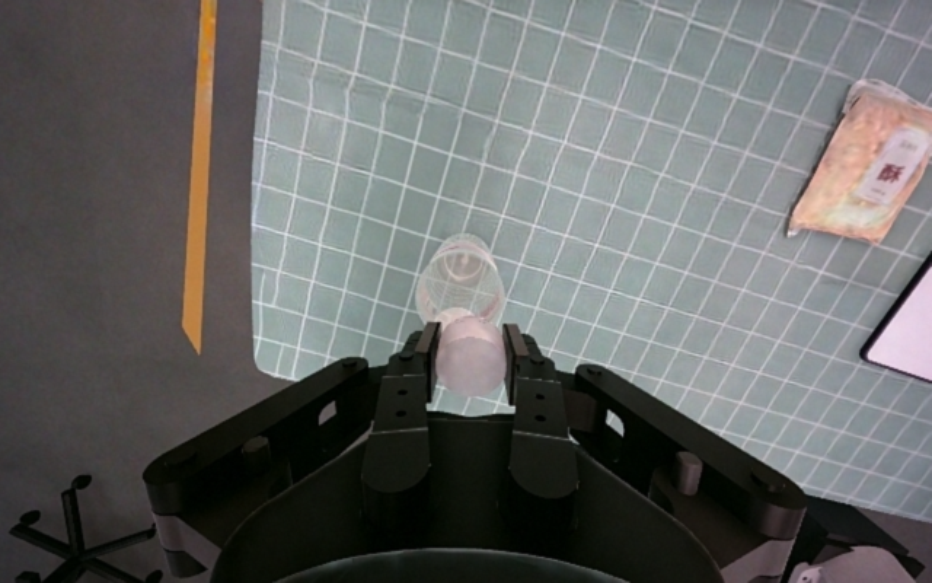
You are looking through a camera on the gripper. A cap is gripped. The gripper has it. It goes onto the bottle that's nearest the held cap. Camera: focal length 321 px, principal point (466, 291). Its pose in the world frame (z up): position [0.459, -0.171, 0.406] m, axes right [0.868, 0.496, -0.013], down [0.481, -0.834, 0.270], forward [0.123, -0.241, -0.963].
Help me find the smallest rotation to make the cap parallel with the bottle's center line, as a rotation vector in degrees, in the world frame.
[-4, -1, 0]
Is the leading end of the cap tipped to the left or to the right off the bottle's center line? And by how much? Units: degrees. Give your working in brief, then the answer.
Leading end at (471, 344)
20 mm back along its center line: (470, 367)
If it were straight, that would be at (471, 364)
The difference has a component of 0.5 px to the left
At about 2.34 px/mm, that's 0.5 / 2.34 = 0.2 mm
Its tail end leans asin(0.2 / 20) = 1° that way, so its leading end points to the right
=> Right, 1°
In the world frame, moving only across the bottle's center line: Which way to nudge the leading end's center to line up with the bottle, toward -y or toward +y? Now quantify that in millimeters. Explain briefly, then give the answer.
Move to the right ≈ -8.0 mm, along [0.89, 0.45, 0.00]
Move away from the viewer ≈ 0.6 mm, along [0.45, -0.89, 0.00]
y: -8.0 × 0.45 + 0.6 × -0.89 = -4.1 mm
=> -y, 4.1 mm
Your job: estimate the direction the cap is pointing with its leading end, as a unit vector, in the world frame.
[-0.03, 0.07, -1.00]
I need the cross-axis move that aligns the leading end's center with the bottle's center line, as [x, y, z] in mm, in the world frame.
[-6.9, -4.1, 0.0]
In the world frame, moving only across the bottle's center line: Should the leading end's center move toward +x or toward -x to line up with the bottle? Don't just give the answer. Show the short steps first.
Move to the right ≈ -8.0 mm, along [0.89, 0.45, 0.00]
Move away from the viewer ≈ 0.6 mm, along [0.45, -0.89, 0.00]
x: -8.0 × 0.89 + 0.6 × 0.45 = -6.8 mm
=> -x
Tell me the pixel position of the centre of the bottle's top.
(456, 330)
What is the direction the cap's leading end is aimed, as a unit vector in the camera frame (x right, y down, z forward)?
[0.03, -0.34, 0.94]
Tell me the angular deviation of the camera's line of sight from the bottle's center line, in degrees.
23°
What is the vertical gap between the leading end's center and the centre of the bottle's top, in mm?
18.2 mm
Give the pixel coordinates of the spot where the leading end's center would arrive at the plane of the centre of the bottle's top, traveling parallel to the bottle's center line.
(471, 329)
